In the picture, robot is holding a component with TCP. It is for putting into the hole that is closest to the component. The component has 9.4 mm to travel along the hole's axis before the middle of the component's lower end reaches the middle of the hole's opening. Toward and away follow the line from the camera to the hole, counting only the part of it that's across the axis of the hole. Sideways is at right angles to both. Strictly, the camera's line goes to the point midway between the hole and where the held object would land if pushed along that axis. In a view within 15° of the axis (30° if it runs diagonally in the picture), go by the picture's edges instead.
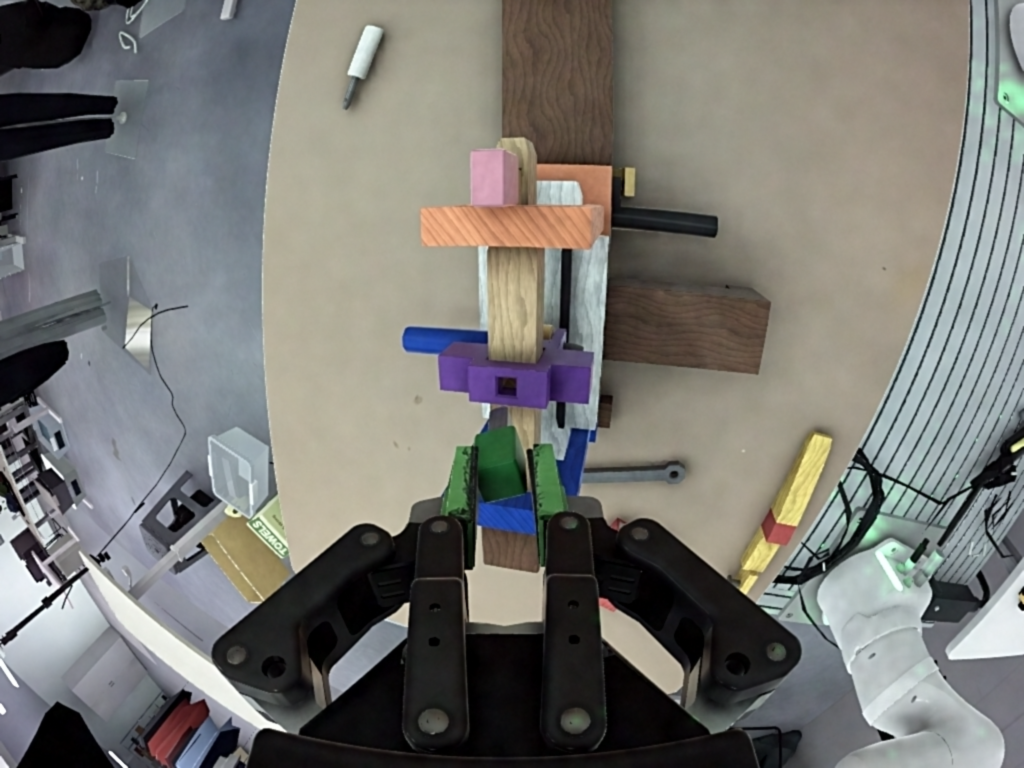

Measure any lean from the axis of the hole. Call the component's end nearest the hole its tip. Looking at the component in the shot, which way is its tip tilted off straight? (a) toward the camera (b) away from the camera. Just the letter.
b

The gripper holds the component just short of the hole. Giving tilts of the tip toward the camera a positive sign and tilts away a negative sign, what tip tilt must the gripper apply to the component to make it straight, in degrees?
+7°

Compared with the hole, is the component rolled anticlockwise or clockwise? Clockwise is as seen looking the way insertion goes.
Anticlockwise

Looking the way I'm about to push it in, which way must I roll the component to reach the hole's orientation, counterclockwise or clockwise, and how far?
Clockwise, 16°.

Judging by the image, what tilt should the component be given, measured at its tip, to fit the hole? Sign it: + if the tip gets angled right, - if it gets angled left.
12°

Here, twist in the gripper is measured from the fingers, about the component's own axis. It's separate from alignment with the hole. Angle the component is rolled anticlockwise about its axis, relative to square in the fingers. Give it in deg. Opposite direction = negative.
16

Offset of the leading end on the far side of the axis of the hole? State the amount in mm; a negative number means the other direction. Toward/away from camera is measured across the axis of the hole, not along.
6.8

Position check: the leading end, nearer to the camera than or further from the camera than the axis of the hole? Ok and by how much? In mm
6.8 mm further

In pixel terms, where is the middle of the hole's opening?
[506, 387]

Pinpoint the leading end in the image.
[501, 412]

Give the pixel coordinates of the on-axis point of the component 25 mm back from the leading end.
[500, 441]

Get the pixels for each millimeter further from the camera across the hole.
2.0

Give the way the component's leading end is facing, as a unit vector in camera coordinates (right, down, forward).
[-0.01, -0.40, 0.92]

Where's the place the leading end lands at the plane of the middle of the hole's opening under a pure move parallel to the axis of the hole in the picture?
[506, 402]

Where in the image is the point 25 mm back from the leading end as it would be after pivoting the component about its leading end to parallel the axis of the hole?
[484, 441]

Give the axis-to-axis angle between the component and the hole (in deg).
14
